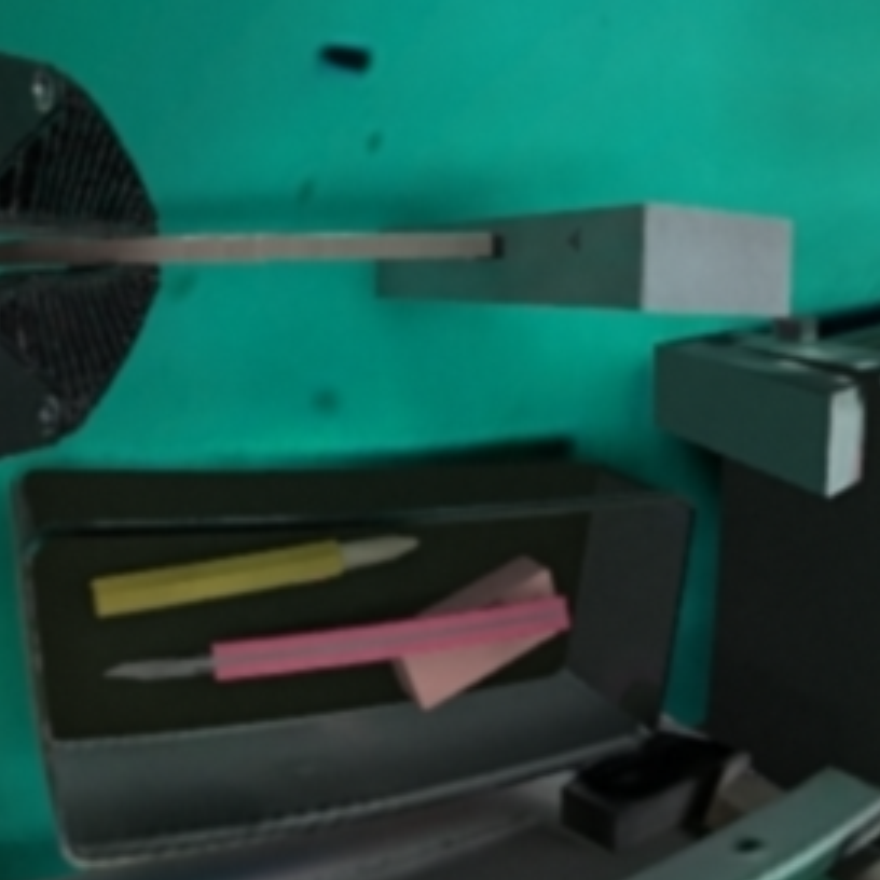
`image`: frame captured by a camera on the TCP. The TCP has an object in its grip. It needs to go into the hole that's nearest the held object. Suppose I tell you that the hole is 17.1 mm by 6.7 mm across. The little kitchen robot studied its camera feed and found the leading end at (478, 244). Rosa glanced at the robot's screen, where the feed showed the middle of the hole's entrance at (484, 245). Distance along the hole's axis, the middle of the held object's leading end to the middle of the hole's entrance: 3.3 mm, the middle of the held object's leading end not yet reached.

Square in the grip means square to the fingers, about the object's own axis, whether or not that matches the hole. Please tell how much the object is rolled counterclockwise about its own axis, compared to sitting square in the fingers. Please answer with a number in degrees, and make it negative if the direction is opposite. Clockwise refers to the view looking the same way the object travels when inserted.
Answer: -2

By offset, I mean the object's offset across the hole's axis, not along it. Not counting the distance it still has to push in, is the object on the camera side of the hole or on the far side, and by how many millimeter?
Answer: On the camera side, 3 mm.

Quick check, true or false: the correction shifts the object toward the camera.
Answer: False

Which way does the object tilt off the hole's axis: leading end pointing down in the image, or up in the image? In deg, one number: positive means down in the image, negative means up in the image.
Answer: -4

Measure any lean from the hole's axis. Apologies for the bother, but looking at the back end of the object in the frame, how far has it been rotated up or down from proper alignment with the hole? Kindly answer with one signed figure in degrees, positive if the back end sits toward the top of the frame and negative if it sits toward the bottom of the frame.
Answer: -4°

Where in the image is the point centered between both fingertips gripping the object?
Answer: (104, 250)

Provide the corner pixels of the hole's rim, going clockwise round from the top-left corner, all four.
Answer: (467, 232), (504, 229), (503, 258), (466, 259)

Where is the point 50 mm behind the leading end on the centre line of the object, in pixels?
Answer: (268, 247)

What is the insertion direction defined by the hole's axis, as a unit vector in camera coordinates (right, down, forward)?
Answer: [0.89, 0.03, 0.45]

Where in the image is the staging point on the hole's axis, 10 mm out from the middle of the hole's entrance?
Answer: (447, 242)

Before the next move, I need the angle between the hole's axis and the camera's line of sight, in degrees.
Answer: 60°

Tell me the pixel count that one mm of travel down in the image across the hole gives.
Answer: 4.3

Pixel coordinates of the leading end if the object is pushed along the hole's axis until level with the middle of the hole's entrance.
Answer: (490, 245)
